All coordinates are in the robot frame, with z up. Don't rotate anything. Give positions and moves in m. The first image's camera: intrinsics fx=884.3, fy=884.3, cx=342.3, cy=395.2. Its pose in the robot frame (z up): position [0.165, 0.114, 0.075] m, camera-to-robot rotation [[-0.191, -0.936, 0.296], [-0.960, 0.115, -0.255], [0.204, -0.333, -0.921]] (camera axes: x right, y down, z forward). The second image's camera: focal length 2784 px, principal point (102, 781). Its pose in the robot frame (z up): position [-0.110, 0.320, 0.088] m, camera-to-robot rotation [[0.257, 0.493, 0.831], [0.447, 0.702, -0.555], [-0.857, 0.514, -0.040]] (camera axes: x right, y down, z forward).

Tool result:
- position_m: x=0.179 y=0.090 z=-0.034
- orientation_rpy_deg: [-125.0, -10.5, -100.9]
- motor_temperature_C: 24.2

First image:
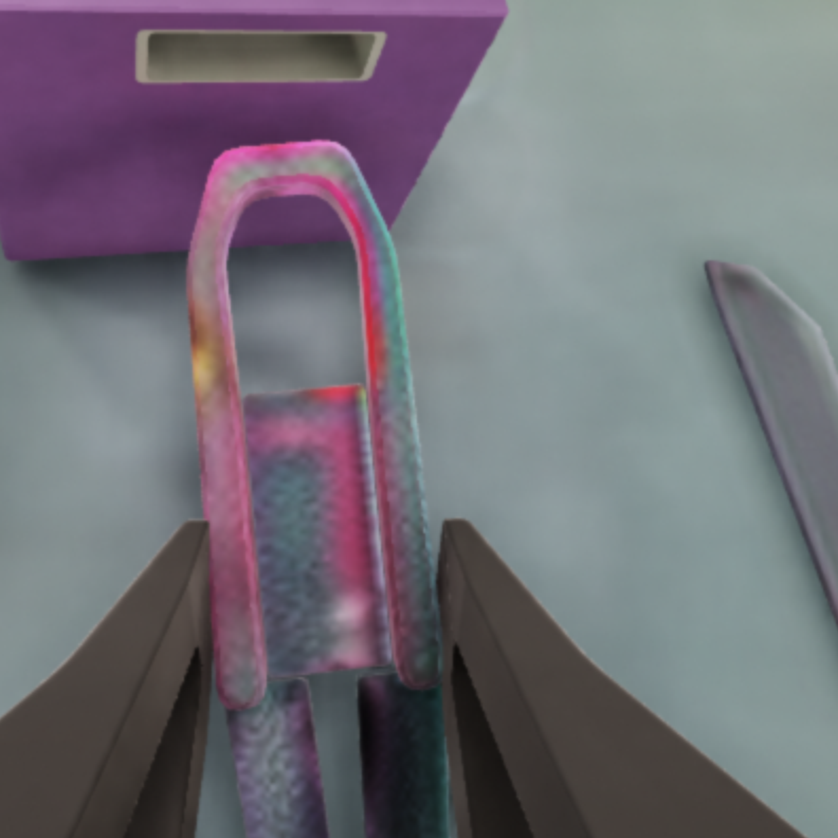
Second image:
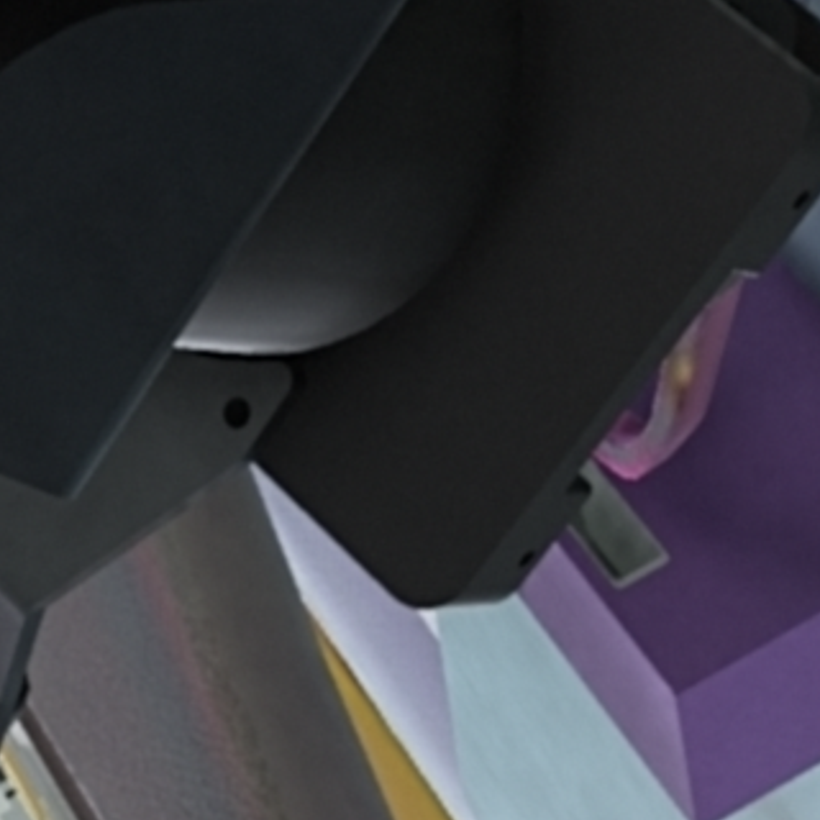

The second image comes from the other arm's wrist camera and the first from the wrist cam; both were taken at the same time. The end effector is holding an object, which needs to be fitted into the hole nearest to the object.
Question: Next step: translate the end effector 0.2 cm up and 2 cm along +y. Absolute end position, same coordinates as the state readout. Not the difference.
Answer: x=0.179 y=0.110 z=-0.032

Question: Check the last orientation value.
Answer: [-125.0, -10.5, -100.9]
